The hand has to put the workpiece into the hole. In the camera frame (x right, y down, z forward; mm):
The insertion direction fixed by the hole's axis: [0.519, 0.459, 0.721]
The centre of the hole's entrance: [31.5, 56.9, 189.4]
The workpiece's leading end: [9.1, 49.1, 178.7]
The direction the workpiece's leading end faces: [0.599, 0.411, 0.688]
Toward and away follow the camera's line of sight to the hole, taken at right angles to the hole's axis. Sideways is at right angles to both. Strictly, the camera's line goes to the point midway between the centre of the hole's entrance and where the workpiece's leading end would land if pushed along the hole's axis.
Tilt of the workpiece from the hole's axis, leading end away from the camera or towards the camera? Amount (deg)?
3.8° towards
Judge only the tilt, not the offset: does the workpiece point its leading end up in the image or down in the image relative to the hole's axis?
up
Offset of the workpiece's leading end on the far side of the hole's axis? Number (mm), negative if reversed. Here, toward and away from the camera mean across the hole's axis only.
10.5
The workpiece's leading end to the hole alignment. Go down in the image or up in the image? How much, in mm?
6.3 mm up
